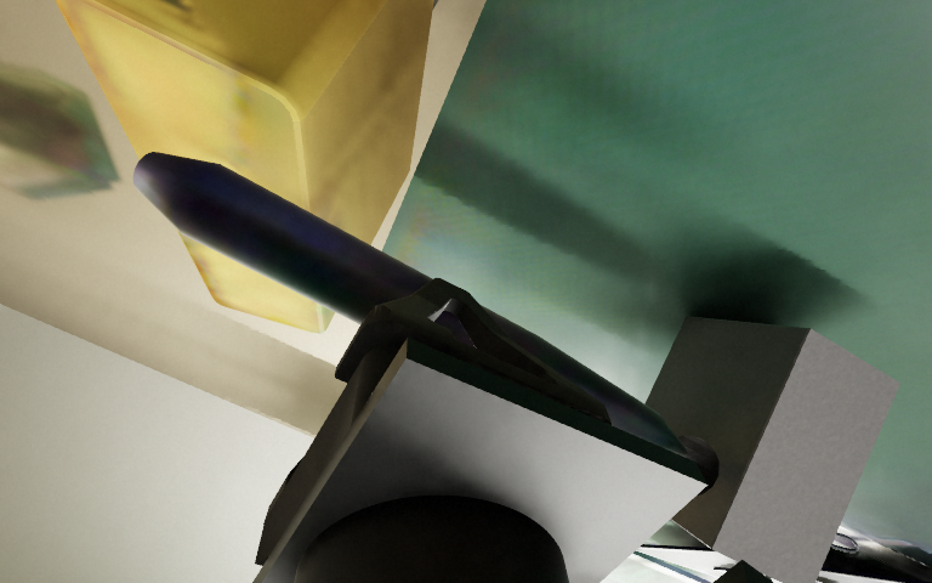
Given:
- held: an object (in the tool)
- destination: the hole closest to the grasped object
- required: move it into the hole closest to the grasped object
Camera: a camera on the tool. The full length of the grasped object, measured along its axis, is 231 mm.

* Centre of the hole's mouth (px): [685, 464]
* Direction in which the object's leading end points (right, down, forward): [0.87, 0.47, 0.18]
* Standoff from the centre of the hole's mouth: 6.6 mm
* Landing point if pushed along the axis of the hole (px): [693, 457]
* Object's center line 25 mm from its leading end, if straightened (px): [633, 426]
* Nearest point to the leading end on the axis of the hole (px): [673, 458]
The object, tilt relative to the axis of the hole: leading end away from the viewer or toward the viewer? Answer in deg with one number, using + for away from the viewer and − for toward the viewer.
-1
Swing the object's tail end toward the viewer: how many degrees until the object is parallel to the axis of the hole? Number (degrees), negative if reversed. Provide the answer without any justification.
1
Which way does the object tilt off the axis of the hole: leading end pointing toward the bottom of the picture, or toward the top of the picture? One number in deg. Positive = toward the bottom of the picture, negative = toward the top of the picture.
0
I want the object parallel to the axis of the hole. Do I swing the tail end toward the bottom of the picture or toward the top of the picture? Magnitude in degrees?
0°
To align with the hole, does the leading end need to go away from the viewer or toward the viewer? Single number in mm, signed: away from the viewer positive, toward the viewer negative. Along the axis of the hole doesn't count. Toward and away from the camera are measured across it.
2.3
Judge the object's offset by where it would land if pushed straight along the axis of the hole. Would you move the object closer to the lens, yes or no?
No
